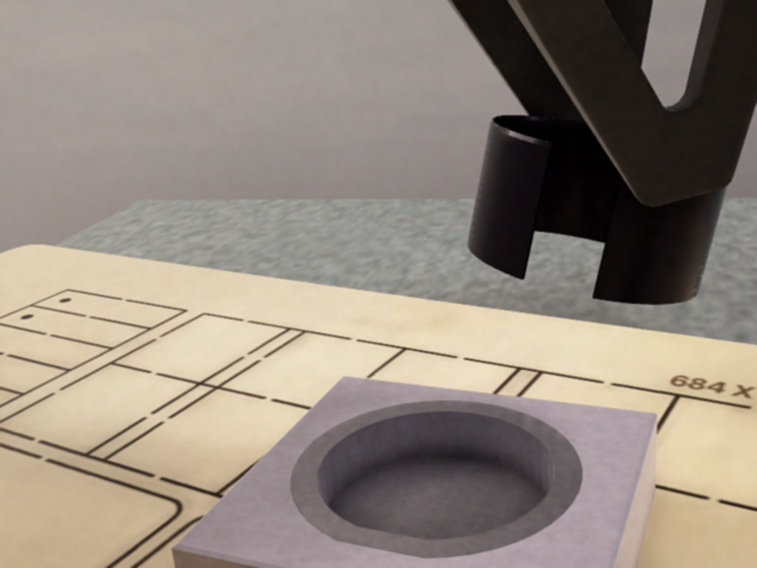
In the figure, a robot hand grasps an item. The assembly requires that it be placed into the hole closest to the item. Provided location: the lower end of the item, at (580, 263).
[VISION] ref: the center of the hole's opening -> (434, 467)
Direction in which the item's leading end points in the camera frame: [-0.15, 0.94, 0.31]

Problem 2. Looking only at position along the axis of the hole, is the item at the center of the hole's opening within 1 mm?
No
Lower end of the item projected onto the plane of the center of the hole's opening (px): (581, 437)

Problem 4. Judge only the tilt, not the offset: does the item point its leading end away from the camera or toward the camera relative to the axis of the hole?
Toward

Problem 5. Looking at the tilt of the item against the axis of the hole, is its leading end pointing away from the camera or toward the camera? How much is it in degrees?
Toward, 3.3 deg

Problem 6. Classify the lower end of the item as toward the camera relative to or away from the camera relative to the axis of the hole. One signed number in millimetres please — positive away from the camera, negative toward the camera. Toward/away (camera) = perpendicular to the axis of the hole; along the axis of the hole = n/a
+11

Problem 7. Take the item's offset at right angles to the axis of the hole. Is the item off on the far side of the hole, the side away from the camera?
Yes

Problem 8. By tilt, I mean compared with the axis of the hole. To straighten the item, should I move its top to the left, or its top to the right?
Top to the left

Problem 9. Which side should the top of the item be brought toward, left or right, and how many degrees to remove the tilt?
Left, 12.7°
